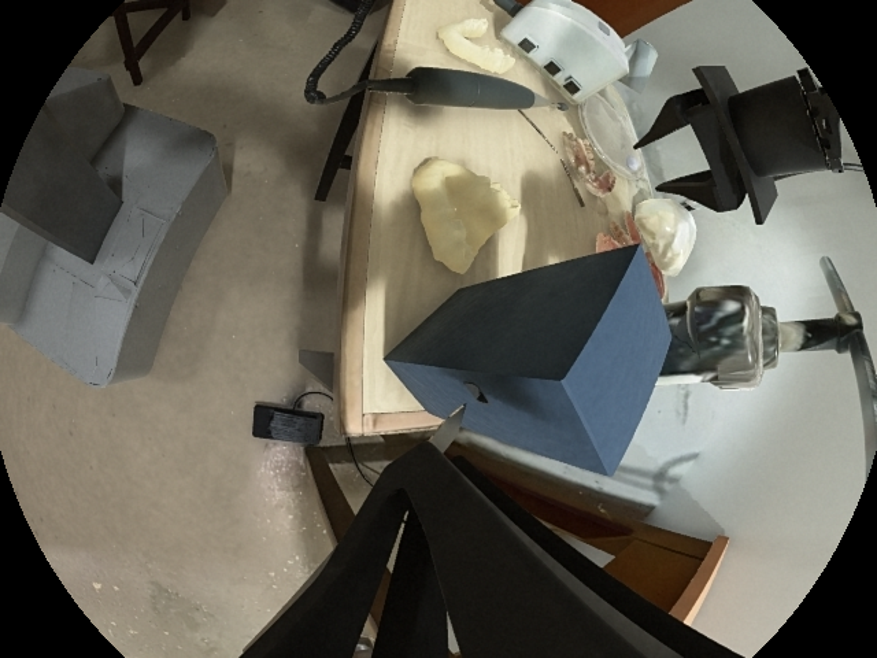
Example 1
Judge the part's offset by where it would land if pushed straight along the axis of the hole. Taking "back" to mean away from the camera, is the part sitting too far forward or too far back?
too far forward
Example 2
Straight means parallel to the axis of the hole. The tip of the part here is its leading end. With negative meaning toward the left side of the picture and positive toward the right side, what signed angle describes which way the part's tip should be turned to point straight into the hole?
+6°
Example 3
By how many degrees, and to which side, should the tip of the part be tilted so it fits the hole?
6° to the right
